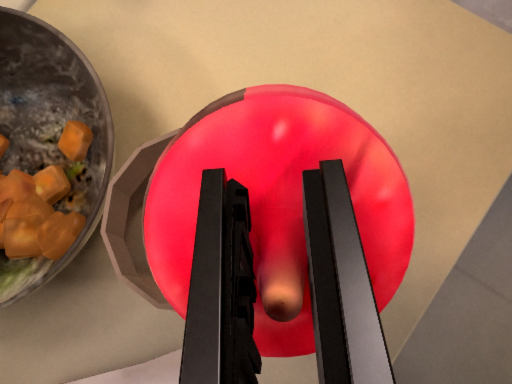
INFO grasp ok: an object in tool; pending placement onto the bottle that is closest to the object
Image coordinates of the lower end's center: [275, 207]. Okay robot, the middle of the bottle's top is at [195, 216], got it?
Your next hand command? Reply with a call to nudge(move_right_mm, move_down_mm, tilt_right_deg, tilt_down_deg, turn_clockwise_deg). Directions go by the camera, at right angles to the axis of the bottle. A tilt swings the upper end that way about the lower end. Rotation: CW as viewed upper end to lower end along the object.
nudge(-23.1, -0.8, 0, -23, 0)
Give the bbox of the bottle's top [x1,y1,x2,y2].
[101, 127, 289, 313]
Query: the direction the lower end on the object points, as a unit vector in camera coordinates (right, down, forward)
[0.03, -0.17, 0.98]
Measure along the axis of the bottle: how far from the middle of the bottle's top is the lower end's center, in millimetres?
Hard to tell from nearly end-on: roughly 4 to 19 mm. A look from the side would settle it.
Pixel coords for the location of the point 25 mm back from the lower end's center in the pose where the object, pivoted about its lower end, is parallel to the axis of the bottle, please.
[275, 184]
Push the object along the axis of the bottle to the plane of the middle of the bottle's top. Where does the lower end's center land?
[275, 218]
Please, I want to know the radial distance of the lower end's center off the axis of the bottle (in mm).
23.1
